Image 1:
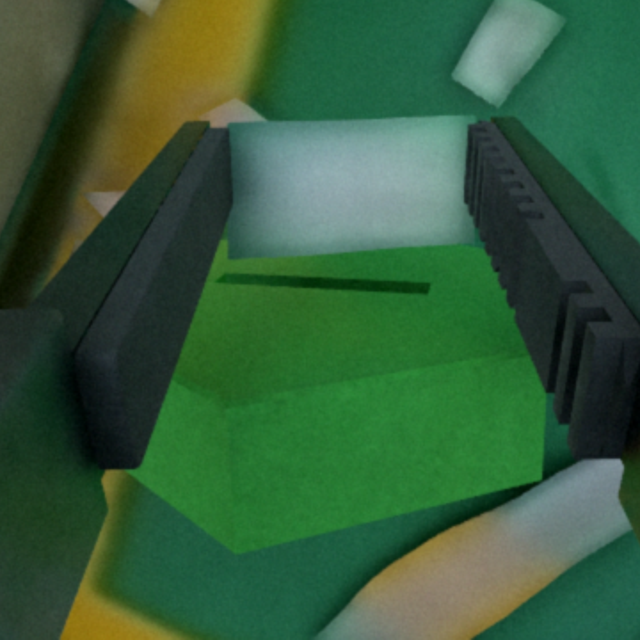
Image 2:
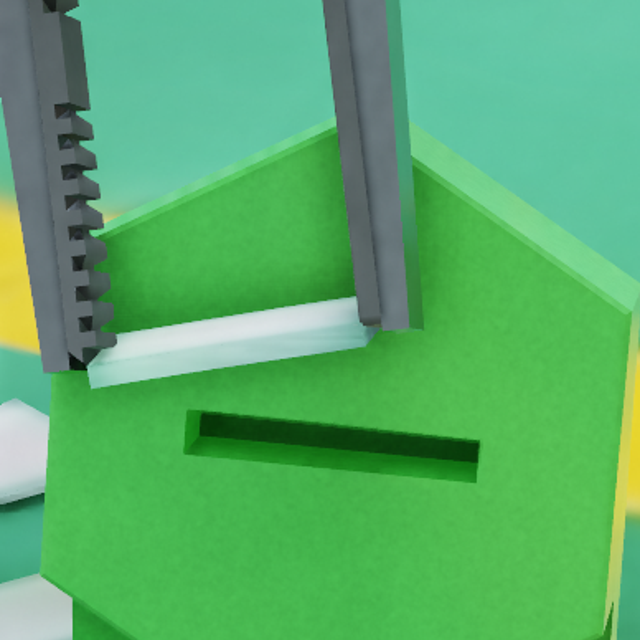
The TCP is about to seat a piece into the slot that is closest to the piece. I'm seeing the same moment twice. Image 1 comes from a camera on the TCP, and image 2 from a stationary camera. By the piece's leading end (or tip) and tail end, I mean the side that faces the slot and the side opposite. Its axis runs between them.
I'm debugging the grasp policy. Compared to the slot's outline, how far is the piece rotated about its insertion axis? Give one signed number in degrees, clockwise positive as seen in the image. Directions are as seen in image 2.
-14°
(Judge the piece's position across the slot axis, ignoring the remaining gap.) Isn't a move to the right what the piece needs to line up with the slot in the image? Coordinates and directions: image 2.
Yes
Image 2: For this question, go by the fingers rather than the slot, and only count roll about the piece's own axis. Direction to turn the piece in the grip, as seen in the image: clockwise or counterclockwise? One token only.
clockwise
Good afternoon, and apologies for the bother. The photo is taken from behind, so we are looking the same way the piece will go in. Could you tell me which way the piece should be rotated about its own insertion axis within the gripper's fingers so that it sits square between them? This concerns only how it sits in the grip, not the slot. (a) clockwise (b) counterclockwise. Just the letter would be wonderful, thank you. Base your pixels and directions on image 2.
a
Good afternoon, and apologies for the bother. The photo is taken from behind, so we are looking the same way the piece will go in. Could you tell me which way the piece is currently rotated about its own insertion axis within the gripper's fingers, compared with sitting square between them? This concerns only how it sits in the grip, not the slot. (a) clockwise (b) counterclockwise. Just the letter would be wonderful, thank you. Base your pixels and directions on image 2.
b
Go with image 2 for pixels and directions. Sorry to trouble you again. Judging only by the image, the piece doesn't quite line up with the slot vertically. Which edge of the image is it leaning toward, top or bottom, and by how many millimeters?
Top, 19.5 mm
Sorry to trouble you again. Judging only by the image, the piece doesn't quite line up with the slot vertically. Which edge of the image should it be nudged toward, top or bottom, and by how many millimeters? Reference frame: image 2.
Bottom, 19.5 mm
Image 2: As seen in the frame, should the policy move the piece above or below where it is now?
Below
